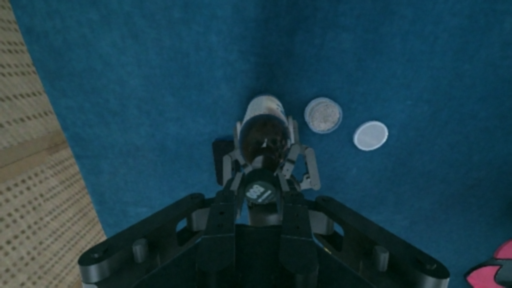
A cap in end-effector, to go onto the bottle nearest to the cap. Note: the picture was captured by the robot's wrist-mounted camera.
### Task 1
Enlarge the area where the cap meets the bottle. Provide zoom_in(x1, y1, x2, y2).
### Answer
zoom_in(210, 120, 310, 220)
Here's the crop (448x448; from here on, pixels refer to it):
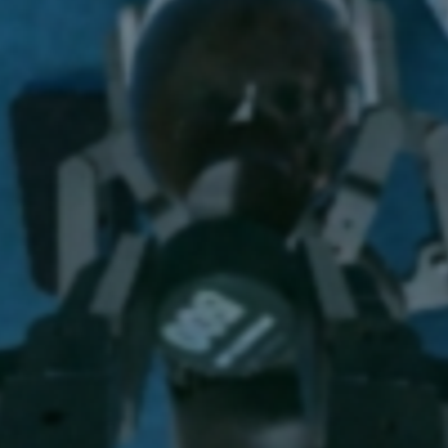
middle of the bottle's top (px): [244, 209]
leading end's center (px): [225, 268]
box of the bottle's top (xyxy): [186, 158, 302, 256]
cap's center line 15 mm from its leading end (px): [224, 326]
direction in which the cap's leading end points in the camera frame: [0.04, -0.55, 0.83]
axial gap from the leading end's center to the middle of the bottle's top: 9.6 mm
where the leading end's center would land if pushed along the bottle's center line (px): [227, 240]
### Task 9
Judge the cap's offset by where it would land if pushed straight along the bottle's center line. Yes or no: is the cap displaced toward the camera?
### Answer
No
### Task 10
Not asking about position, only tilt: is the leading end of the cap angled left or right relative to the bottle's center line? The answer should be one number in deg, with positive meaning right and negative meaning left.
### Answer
-1
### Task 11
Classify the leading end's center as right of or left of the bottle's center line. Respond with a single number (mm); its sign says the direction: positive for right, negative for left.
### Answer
-3.4
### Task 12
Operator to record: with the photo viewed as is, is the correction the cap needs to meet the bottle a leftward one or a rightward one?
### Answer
Rightward
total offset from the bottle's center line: 8.8 mm
